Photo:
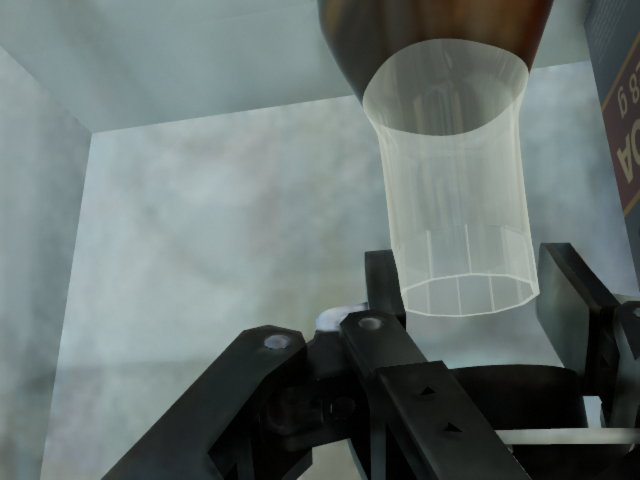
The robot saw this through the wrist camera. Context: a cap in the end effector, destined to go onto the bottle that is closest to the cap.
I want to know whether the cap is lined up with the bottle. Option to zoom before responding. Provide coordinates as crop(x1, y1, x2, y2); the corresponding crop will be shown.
crop(350, 190, 640, 480)
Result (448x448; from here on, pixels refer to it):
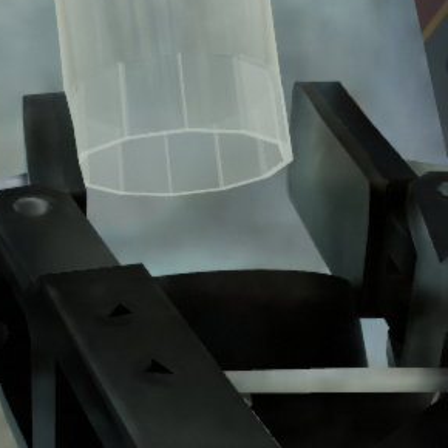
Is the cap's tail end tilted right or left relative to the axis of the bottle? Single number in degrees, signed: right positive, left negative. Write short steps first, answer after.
Leading end at [208, 296]
10 mm back along its center line: [216, 366]
If it were straight, that would be at [215, 366]
The difference has a component of 0.7 px right
At about 7.09 px/mm, that's 0.7 / 7.09 = 0.1 mm
Its tail end leans asin(0.1 / 10) = 1° that way, so its leading end points left
So: 1
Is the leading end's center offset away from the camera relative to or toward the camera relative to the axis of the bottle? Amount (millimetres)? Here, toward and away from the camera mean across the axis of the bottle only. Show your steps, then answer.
Leading end at [208, 296], bottle at [177, 165]
Gap along the axis ≈ 21.4 mm
Pushed straight on, it lands at [193, 159]
Its miss has a component of 5.0 px toward the camera
Scale that way ≈ 1.84 px/mm
Offset = 5.0 / 1.84 = 2.7 mm
So: 2.7 mm toward
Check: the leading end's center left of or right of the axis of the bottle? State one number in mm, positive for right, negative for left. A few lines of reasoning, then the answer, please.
Leading end at [208, 296], bottle at [177, 165]
Gap along the axis ≈ 21.4 mm
Pushed straight on, it lands at [193, 159]
Its miss has a component of 16.3 px right
Scale that way ≈ 6.46 px/mm
Offset = 16.3 / 6.46 = 2.5 mm
So: 2.5
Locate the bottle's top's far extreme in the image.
[181, 194]
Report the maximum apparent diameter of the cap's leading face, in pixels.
281
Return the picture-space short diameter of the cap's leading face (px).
46
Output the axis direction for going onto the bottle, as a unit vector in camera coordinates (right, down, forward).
[-0.01, -0.92, 0.38]
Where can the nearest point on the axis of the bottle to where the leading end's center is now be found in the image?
[191, 300]
